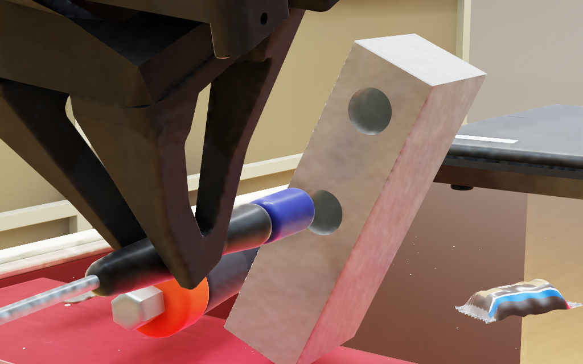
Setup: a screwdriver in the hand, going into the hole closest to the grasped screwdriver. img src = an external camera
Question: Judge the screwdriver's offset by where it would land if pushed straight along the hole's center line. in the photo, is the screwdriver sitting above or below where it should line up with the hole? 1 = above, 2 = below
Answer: 1

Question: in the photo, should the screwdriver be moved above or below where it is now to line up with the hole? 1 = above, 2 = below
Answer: 2

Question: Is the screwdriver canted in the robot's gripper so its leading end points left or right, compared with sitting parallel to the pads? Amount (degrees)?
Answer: 0.5° left

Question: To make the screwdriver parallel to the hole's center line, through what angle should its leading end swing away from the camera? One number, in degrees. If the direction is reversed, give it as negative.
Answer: 1.0
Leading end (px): [297, 208]
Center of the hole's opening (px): [321, 212]
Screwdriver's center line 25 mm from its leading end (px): [255, 223]
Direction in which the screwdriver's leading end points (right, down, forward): [0.48, -0.15, 0.86]
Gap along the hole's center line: 12.6 mm
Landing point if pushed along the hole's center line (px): [315, 201]
